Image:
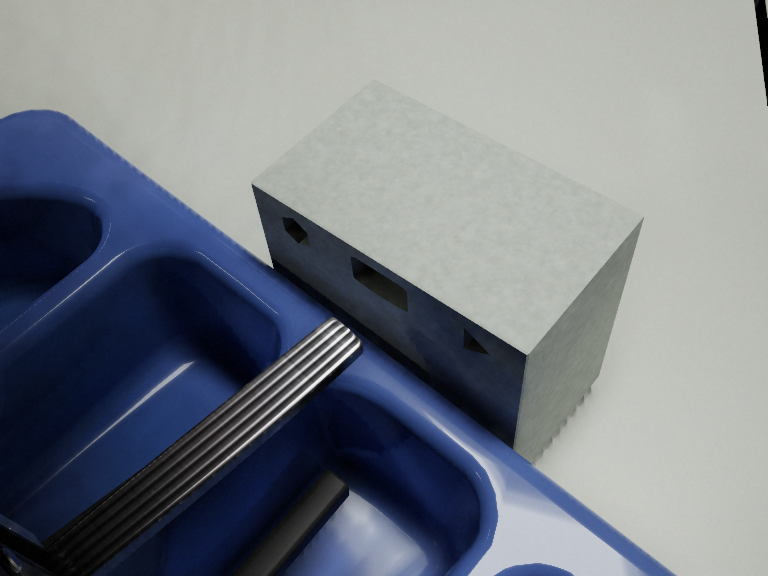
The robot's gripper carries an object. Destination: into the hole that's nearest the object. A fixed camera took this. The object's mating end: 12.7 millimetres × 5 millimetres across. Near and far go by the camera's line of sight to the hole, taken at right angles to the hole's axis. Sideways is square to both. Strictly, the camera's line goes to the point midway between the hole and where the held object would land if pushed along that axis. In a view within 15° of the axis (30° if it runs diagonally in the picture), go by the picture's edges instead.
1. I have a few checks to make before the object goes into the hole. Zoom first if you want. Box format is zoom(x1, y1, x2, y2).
zoom(190, 110, 540, 460)
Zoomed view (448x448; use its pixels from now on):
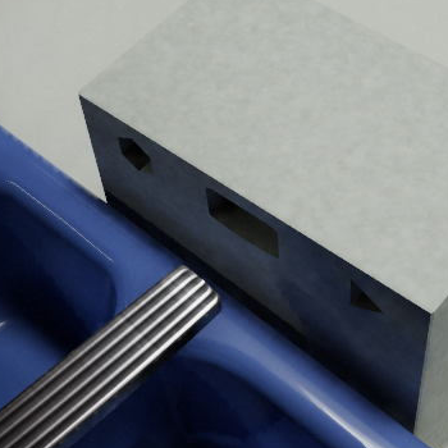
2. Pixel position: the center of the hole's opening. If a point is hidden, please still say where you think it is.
(242, 223)
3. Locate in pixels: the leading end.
(203, 285)
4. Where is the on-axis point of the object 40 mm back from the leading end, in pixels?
(36, 425)
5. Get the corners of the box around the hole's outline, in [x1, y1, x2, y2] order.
[205, 188, 279, 257]
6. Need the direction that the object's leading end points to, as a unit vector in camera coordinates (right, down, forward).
[0.72, -0.60, 0.34]
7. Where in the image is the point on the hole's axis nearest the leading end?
(191, 273)
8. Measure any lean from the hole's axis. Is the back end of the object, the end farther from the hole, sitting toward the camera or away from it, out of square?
Away from it
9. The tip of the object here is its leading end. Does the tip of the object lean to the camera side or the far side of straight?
It leans to the camera side, by 5°.
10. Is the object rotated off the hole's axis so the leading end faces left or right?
Right
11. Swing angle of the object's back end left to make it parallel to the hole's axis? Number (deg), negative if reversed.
-5
